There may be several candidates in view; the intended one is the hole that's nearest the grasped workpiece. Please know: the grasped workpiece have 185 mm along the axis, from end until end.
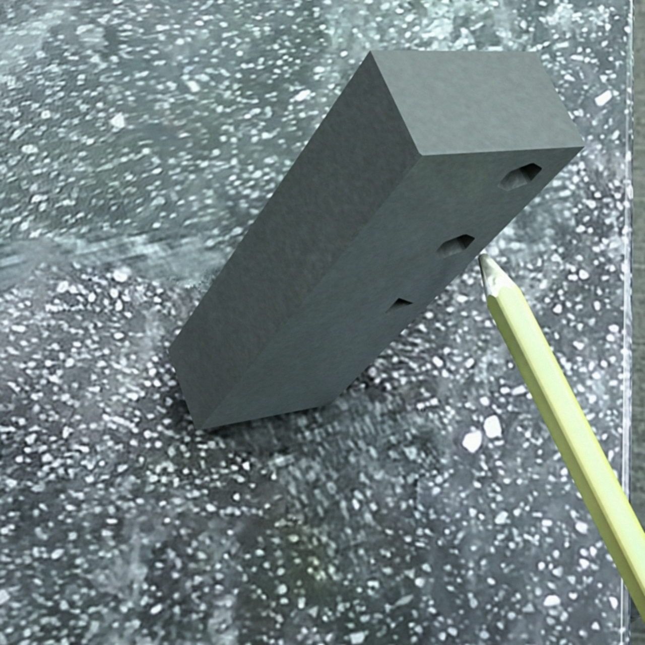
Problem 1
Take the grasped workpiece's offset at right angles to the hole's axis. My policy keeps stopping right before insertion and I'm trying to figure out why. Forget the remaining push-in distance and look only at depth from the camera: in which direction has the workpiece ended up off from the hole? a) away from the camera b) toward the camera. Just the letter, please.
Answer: b
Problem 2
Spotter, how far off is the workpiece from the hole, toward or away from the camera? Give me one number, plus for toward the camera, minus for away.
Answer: +5 mm
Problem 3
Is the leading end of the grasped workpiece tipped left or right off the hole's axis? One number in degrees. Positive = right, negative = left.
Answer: -1
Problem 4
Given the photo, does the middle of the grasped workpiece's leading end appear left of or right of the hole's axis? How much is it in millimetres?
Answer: 5 mm right
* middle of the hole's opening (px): (454, 246)
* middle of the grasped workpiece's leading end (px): (482, 254)
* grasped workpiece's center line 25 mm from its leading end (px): (530, 351)
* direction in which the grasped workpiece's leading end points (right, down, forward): [-0.37, -0.86, 0.35]
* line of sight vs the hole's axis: 68°
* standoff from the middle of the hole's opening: 7 mm
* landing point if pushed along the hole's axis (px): (470, 230)
